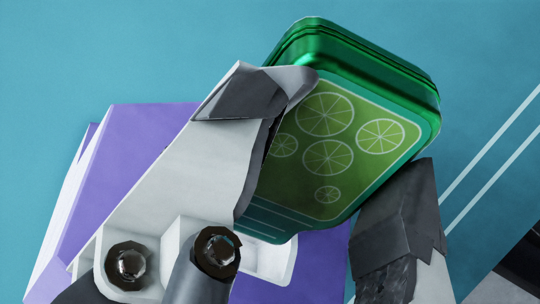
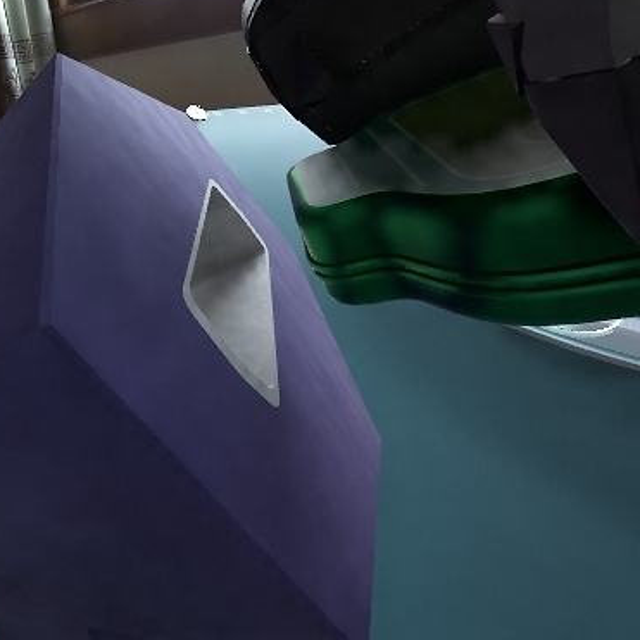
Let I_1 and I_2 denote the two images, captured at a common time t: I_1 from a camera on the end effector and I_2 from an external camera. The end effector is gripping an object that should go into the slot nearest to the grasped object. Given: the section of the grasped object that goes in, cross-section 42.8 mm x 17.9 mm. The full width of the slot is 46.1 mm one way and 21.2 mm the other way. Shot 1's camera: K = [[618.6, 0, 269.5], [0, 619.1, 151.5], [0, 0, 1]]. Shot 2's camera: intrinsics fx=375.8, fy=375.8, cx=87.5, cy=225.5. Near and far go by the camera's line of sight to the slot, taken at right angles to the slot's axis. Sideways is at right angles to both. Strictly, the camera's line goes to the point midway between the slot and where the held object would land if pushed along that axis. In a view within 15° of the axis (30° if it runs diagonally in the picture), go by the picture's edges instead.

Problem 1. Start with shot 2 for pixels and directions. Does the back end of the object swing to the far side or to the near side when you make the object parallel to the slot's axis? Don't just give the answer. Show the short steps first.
If it were straight, the object would be seen about 80° from end-on
It's seen about 86° from end-on
Its back end leans 86 - 80 = 6° to the far side, so its leading end points to the near side
Final answer: near side
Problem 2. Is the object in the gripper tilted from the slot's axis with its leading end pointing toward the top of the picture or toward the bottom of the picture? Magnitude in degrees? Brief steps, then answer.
Leading end at (299,233)
20 mm back along its center line: (448,191)
If it were straight, that would be at (436,167)
The difference has a component of 27.9 px toward the bottom of the picture
At about 7.36 px/mm, that's 27.9 / 7.36 = 3.8 mm
Its back end leans asin(3.8 / 20) = 11° that way, so its leading end points toward the top of the picture
Final answer: up, 11°
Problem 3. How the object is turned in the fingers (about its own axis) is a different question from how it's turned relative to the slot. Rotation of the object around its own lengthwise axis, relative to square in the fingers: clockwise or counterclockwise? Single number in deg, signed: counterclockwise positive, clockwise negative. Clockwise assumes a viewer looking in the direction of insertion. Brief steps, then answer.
Across its leading end, its midline runs from (282,194) to (315,270)
Square in the fingers, that would run from (282,193) to (316,270)
So it's rolled about 1° counterclockwise
Final answer: 1
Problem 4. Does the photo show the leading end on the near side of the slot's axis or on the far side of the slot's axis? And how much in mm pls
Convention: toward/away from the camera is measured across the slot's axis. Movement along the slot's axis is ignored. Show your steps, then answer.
Shot 2: leading end at (299,233), slot at (236,265)
Shot 1: leading end at (246,215), slot at (225,228)
Let g be the gap along the axis, d the offset away from shot 2's camera, and s the offset downward in shot 2
s ≈ -0.2 mm
In shot 2 it looks 11.8 mm out along the axis: 0.95 g + 0.32 d = 11.8
In shot 1 it looks 0.9 mm across the axis (down is positive): -0.99 d - 0.12 s = 0.9
Solving: g = 12.7 mm, d = -0.9 mm
Final answer: near side, 0.9 mm
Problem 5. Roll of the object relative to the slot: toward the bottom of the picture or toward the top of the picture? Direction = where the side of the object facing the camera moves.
down
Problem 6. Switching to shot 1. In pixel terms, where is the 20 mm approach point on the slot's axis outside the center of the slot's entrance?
(256,203)
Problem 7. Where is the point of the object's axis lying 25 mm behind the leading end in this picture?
(291,164)
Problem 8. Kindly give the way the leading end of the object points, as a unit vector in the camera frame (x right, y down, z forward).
[-0.50, 0.60, 0.62]
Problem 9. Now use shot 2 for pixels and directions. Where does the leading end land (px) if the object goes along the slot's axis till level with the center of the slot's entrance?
(234,265)
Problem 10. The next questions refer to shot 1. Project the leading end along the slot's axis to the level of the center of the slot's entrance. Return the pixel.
(227,230)
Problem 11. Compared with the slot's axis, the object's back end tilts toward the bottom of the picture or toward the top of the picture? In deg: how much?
up, 7°
